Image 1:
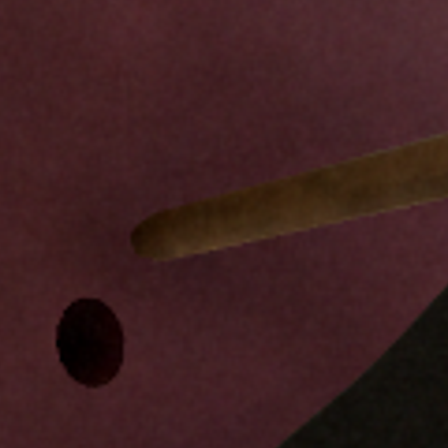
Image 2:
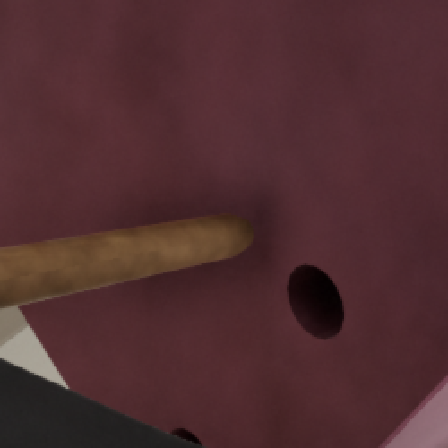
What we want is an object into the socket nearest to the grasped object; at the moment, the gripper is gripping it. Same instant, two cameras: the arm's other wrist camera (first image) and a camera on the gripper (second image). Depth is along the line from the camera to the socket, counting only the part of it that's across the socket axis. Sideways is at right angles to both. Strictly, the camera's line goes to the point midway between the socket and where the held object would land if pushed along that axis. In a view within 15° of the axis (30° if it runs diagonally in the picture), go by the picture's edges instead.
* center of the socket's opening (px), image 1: [91, 342]
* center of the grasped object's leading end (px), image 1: [140, 241]
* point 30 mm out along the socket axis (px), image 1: [384, 256]
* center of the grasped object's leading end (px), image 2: [243, 232]
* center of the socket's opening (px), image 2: [315, 302]
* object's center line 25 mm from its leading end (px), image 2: [32, 272]
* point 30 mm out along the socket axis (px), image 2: [50, 419]
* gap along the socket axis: 1.7 mm
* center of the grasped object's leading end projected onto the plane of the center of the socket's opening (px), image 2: [257, 227]
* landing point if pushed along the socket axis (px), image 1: [126, 246]
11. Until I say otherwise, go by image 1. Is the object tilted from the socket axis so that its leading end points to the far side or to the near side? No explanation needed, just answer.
near side
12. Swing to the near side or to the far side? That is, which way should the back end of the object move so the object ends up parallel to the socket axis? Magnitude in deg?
near side, 9°
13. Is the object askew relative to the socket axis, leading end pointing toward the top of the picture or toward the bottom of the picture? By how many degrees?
up, 3°
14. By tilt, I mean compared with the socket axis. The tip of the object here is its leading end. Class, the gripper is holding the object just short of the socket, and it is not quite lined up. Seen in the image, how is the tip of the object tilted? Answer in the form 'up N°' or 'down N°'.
up 3°
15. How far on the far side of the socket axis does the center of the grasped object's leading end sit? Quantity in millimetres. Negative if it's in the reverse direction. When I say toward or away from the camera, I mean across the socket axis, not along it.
+6.1
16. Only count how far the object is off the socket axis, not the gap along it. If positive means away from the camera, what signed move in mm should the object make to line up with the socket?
-6.1 mm
